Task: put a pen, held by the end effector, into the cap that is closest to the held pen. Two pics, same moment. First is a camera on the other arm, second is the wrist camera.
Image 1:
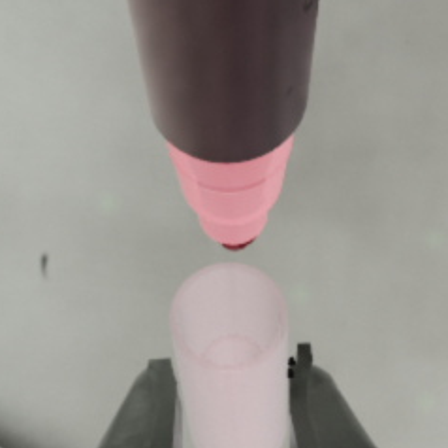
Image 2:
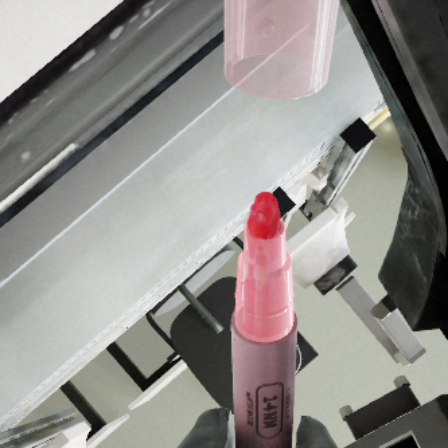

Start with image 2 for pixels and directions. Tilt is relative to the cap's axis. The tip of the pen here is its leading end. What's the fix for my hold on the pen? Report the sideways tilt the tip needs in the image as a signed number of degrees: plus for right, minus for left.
3°
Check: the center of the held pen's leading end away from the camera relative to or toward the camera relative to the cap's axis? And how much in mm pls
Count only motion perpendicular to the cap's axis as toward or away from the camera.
Toward, 1.5 mm
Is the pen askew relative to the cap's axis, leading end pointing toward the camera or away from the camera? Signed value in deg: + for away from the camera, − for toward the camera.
-1
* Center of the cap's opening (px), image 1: [228, 316]
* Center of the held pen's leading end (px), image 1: [237, 241]
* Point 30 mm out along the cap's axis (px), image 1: [215, 174]
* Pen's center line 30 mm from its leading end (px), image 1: [230, 64]
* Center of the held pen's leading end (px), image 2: [265, 193]
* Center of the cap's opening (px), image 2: [275, 74]
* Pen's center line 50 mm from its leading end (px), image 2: [264, 403]
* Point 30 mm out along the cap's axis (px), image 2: [261, 258]
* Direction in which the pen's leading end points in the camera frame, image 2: [-0.02, -0.68, -0.74]
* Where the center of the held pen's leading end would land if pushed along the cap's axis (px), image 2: [274, 80]
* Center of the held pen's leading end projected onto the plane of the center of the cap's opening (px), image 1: [241, 310]
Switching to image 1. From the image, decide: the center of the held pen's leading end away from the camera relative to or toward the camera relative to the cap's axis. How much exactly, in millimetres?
Away, 0.6 mm
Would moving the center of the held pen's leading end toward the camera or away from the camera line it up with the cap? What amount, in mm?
Toward, 0.6 mm
